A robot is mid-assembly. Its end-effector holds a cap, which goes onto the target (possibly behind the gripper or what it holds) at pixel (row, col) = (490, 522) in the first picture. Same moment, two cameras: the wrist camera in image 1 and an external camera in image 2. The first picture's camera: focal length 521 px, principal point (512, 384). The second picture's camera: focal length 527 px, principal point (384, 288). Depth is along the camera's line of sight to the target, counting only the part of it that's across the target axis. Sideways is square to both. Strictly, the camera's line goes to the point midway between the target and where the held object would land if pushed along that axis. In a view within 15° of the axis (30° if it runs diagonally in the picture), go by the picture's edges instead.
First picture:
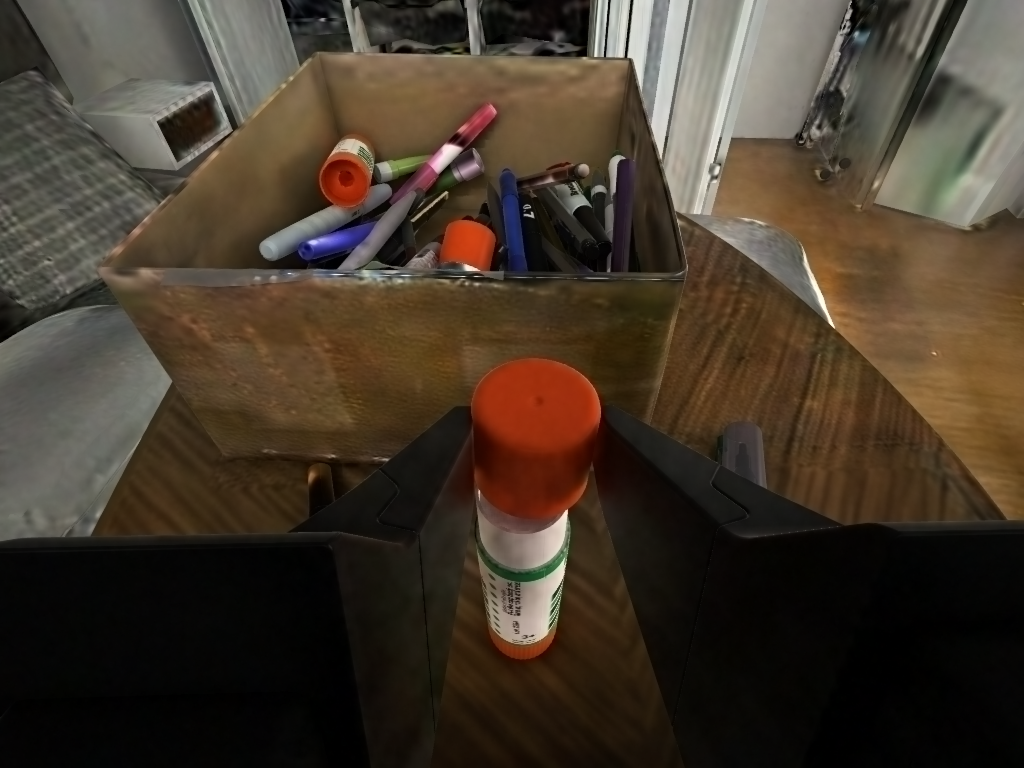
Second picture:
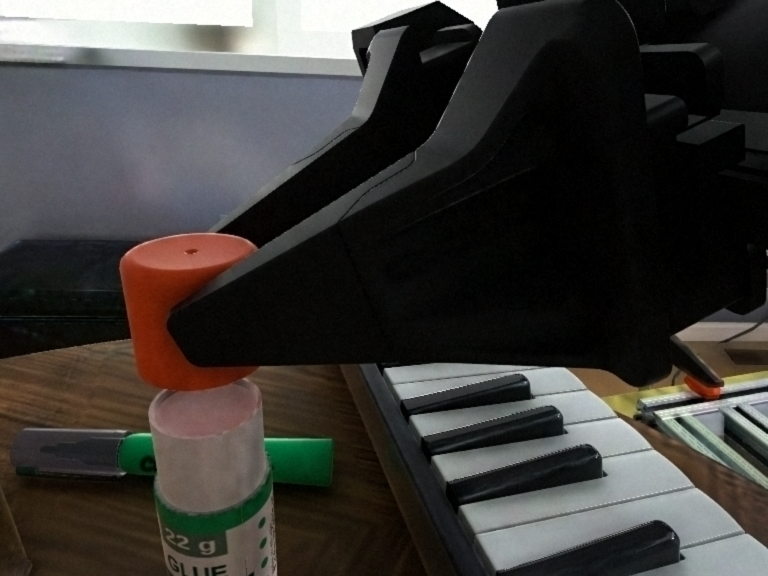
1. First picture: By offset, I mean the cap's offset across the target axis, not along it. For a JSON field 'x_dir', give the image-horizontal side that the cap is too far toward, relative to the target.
right

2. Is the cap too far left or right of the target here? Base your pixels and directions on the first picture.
right

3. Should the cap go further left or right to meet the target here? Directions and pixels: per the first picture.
left

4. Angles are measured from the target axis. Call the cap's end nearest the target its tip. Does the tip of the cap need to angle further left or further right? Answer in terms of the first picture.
Further right

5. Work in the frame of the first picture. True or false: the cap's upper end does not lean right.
false
